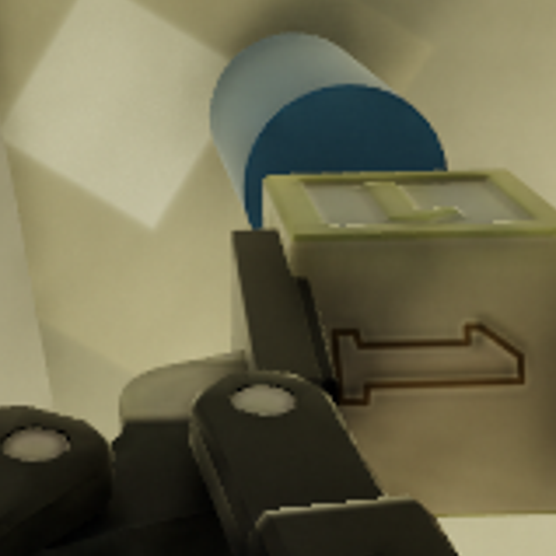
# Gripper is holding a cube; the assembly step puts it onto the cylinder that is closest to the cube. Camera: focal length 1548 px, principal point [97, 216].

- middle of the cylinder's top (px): [346, 187]
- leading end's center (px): [387, 295]
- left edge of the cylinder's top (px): [242, 187]
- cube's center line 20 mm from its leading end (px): [420, 344]
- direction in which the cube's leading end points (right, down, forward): [0.01, -0.21, 0.98]
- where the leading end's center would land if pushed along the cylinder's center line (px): [341, 226]
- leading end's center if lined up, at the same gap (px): [393, 249]
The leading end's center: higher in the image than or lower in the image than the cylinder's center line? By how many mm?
5.7 mm lower
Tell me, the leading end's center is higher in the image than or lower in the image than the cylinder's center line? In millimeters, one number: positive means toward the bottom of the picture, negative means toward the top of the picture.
5.7
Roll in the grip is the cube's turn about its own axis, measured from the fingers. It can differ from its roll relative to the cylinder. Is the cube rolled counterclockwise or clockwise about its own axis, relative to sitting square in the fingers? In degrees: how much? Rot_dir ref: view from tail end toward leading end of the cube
1° counterclockwise
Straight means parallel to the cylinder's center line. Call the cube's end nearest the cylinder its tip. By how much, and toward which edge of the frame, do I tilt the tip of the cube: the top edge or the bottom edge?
2° toward the top edge
